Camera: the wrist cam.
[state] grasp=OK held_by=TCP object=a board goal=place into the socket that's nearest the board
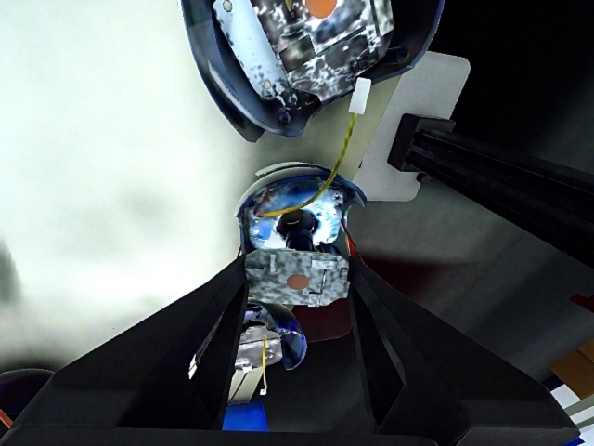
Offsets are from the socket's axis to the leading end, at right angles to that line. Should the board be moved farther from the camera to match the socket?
No
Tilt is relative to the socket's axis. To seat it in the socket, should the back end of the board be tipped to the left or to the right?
right
